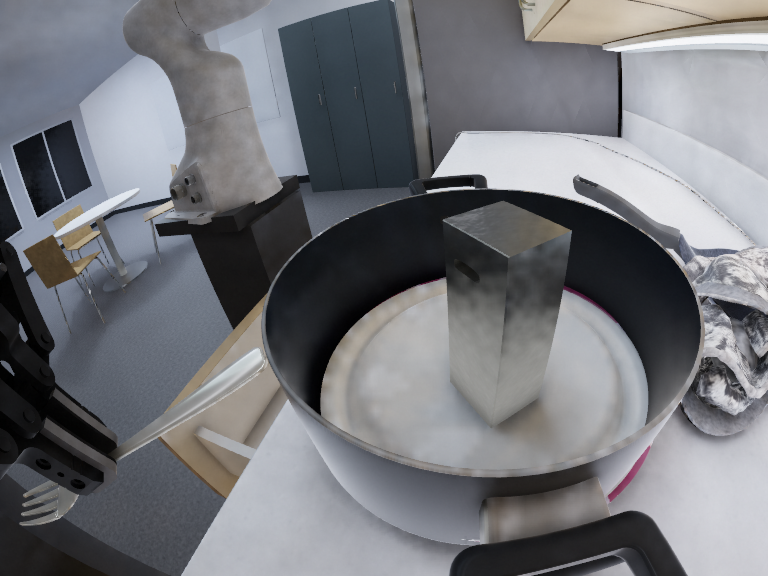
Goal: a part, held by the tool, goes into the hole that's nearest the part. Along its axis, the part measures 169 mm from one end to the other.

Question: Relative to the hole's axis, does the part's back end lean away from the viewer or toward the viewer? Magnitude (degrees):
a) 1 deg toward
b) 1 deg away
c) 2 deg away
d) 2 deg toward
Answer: c
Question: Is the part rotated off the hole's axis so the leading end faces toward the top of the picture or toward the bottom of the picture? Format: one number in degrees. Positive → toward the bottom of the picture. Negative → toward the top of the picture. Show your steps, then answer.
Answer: Leading end at (263, 354)
50 mm back along its center line: (166, 421)
If it were straight, that would be at (151, 397)
The difference has a component of 28.1 px toward the bottom of the picture
At about 2.6 px/mm, that's 28.1 / 2.6 = 10.8 mm
Its back end leans asin(10.8 / 50) = 12° that way, so its leading end points toward the top of the picture
Answer: -12
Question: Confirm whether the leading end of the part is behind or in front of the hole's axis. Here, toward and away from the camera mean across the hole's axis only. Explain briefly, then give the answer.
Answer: Leading end at (263, 354), hole at (466, 270)
Gap along the axis ≈ 87.7 mm
Pushed straight in, it lands at (463, 274)
Its miss has a component of 4.2 px away from the viewer
Scale that way ≈ 1.16 px/mm
Offset = 4.2 / 1.16 = 3.6 mm
Answer: behind
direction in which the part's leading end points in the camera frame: [0.80, -0.55, 0.25]
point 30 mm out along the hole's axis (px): (404, 295)
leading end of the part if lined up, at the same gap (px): (261, 352)
